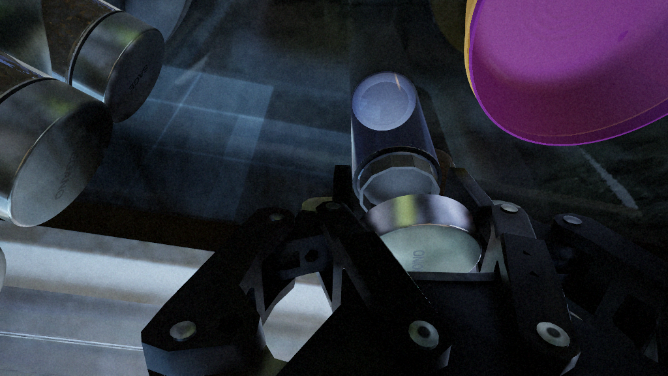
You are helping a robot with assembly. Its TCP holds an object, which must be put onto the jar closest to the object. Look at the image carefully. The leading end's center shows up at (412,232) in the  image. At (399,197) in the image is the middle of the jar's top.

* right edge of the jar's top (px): (440,190)
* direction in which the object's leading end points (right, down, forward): [0.00, -0.74, 0.68]
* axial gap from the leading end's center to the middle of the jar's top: 34.2 mm
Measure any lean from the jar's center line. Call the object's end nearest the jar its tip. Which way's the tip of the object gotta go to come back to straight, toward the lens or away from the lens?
Away
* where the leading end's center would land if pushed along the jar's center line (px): (401,172)
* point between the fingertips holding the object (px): (396,184)
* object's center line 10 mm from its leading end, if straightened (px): (416,253)
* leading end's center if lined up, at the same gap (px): (408,256)
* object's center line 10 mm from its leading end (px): (416,255)
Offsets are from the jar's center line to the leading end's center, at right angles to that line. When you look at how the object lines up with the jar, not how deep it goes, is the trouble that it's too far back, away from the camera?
No
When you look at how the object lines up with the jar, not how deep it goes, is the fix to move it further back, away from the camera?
Yes
